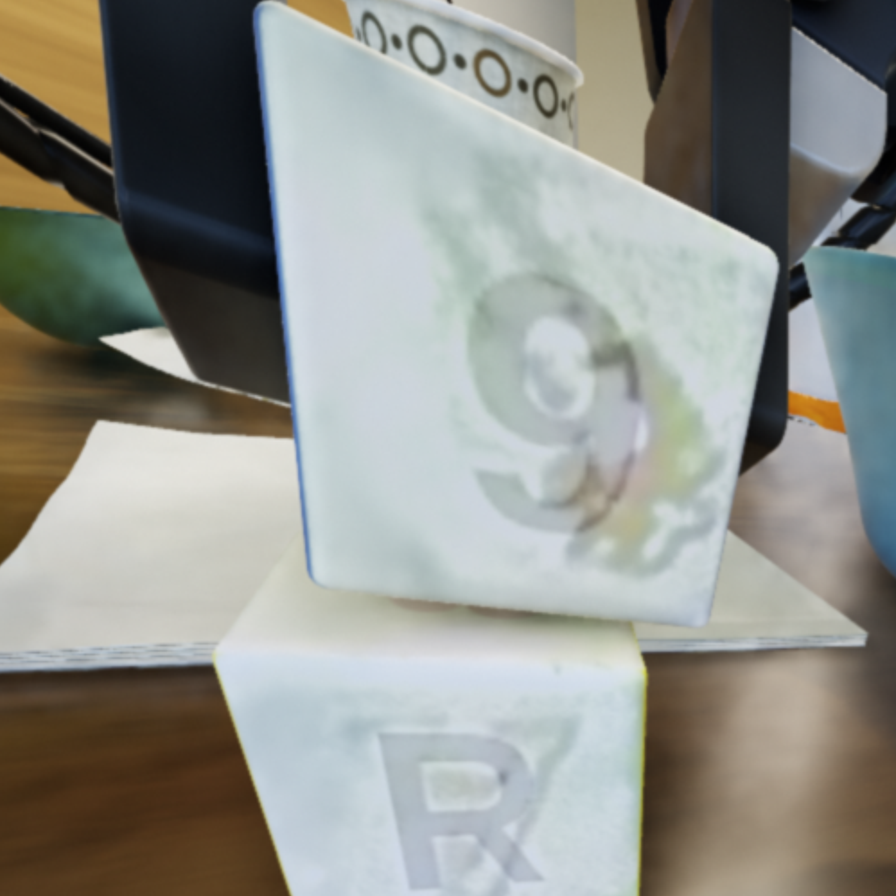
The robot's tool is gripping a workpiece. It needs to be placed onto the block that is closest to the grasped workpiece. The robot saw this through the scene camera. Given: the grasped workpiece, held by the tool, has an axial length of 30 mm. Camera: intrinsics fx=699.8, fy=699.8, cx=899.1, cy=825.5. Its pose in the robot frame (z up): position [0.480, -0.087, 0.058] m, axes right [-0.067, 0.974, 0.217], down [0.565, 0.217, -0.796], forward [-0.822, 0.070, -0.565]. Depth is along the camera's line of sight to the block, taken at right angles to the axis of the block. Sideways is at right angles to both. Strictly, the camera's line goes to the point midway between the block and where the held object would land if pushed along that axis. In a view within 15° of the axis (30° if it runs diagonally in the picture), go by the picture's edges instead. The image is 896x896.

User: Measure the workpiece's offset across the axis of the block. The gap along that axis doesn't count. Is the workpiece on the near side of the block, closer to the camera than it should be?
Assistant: No
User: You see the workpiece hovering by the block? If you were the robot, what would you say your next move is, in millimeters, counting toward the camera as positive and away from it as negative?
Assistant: +3.6 mm
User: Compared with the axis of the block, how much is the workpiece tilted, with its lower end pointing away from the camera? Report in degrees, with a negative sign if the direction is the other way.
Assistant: -0.5
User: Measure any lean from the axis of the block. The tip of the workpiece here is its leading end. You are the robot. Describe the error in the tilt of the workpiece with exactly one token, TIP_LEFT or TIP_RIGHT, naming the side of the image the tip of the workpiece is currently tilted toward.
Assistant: TIP_LEFT
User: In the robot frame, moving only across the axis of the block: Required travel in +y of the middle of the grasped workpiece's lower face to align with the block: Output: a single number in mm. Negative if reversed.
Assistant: -1.7
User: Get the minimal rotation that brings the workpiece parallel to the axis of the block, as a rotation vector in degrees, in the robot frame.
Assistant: [6, 4, 0]
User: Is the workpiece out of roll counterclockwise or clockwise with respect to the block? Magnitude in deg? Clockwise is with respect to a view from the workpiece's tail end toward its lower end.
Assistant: Counterclockwise, 10.8 degrees
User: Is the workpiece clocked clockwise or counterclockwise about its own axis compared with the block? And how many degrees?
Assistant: Counterclockwise, 10.8 degrees
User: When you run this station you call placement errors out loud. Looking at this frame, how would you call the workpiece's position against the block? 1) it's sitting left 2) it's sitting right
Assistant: 2
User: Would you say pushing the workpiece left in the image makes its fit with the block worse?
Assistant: No
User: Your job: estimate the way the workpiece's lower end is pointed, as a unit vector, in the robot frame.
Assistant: [0.07, -0.10, -0.99]
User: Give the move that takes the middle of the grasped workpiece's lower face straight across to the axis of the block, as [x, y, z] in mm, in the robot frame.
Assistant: [5.2, -1.7, 0.0]
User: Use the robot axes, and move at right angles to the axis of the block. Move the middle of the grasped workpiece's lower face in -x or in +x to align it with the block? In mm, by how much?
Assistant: +x, 5.2 mm
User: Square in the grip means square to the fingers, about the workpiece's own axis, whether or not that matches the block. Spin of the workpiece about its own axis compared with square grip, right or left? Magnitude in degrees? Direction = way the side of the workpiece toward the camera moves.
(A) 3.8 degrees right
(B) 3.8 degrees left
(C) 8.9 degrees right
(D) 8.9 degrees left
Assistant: A
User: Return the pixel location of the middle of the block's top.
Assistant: (459, 592)
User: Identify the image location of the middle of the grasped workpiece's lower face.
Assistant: (505, 554)
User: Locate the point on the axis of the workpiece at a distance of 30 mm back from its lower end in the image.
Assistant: (523, 156)
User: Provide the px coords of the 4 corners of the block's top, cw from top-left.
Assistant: (292, 525), (614, 556), (648, 668), (197, 654)
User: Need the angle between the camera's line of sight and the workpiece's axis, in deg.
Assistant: 72.7 degrees
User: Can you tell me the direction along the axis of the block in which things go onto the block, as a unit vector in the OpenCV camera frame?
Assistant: [-0.22, 0.80, 0.56]
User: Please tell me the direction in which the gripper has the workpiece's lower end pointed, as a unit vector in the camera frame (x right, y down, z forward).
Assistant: [-0.32, 0.81, 0.49]
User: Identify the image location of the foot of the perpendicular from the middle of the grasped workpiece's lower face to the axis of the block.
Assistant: (455, 563)
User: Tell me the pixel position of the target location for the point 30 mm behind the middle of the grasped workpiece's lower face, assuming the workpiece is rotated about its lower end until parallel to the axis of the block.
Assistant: (464, 132)
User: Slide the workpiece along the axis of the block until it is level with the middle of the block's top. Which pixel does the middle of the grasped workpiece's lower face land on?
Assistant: (508, 581)
